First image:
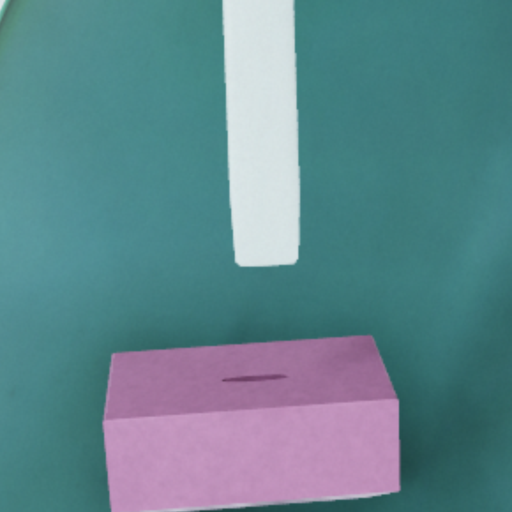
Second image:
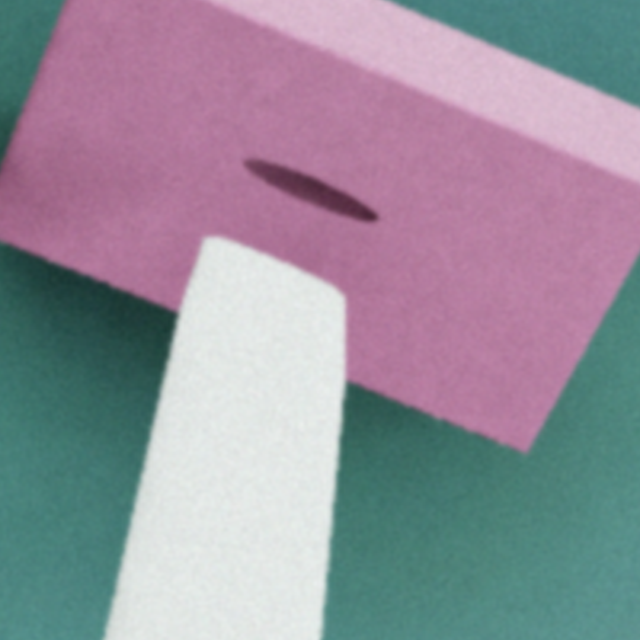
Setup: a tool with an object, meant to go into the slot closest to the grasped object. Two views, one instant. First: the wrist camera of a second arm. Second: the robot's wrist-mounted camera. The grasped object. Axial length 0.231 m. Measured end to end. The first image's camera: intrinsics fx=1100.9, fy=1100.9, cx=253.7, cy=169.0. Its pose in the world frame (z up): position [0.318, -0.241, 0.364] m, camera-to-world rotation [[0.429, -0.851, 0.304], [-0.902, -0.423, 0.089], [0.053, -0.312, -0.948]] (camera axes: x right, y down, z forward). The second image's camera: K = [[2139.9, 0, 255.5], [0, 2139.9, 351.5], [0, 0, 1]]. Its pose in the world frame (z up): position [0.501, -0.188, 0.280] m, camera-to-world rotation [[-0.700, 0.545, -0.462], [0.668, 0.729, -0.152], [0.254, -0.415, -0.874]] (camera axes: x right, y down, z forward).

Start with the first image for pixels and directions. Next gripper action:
Move the object 4.7 mm left and 5.0 mm to the far side. Then push it straight in.
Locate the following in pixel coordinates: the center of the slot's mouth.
(255, 378)
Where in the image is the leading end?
(267, 265)
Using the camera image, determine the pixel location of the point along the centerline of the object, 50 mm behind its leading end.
(260, 79)
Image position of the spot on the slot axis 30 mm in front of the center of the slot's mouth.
(250, 277)
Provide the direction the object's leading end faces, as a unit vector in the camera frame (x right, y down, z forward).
[0.04, 0.95, 0.30]
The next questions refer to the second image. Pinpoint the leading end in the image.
(275, 262)
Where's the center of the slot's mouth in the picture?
(310, 190)
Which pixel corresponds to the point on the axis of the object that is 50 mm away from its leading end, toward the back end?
(241, 493)
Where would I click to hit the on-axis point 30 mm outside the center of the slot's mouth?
(297, 296)
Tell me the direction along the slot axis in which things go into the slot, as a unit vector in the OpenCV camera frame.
[0.07, -0.46, 0.88]
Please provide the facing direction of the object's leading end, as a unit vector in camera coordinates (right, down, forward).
[0.07, -0.44, 0.89]
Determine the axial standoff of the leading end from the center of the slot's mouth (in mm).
35.2 mm
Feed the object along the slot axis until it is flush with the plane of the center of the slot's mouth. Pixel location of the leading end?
(294, 141)
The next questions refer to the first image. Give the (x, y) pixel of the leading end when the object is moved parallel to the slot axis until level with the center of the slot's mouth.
(272, 385)
